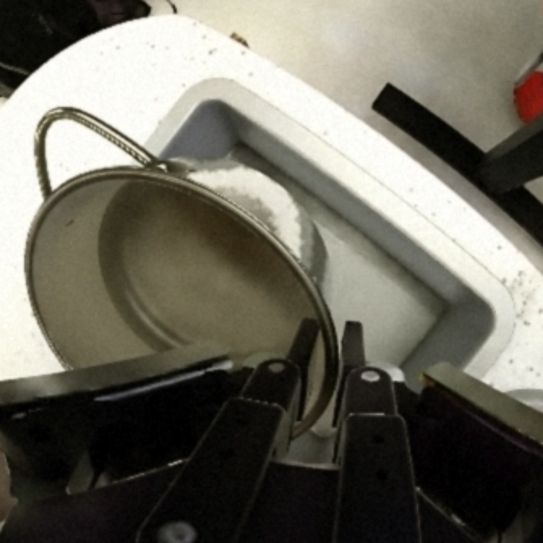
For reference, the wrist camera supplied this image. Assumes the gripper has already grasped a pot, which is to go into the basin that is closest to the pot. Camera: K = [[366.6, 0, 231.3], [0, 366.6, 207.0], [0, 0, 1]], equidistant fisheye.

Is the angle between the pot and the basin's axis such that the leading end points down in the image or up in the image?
up
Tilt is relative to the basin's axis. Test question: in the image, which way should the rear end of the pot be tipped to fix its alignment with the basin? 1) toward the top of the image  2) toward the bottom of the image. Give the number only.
1
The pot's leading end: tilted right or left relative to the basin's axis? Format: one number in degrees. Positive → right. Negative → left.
4
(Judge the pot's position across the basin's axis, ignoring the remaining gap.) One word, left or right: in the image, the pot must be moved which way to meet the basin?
right
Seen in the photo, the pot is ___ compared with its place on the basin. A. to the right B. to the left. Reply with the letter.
B
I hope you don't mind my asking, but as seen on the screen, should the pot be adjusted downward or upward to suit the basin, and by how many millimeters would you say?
Downward, 23 mm
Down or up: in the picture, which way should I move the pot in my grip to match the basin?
down
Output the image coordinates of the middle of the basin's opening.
(268, 308)
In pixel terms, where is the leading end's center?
(213, 270)
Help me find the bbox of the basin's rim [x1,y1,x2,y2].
[71, 89, 504, 505]
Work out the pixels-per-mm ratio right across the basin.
1.8
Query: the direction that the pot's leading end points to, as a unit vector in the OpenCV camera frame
[0.32, -0.31, 0.90]
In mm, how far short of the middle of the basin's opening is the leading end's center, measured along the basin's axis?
Unclear from nearly end-on: about 19 to 41 mm. A look from the side would settle it.
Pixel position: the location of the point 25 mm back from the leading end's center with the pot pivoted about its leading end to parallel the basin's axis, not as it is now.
(194, 273)
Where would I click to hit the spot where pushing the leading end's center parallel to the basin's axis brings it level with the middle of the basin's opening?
(230, 267)
